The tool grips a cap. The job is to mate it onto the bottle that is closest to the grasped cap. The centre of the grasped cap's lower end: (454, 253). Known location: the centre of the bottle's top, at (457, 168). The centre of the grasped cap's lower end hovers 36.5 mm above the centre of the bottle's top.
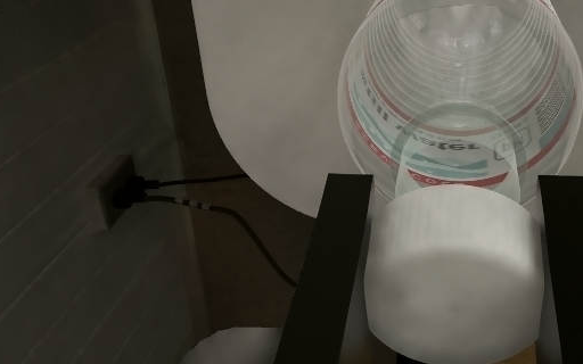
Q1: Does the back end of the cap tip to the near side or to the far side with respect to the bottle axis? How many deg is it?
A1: Far side, 10.5°
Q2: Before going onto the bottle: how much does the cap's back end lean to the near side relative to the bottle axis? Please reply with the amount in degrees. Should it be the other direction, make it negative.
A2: -10.5
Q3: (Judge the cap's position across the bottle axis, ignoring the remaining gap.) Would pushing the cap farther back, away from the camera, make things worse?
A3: No
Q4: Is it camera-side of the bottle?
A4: Yes.
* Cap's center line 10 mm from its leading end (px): (453, 306)
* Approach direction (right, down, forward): [0.09, -0.42, 0.90]
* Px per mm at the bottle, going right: 4.9
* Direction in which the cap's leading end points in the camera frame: [0.08, -0.58, 0.81]
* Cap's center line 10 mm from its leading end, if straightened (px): (453, 296)
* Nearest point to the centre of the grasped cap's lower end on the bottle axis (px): (454, 280)
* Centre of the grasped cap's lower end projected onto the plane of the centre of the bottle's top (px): (458, 145)
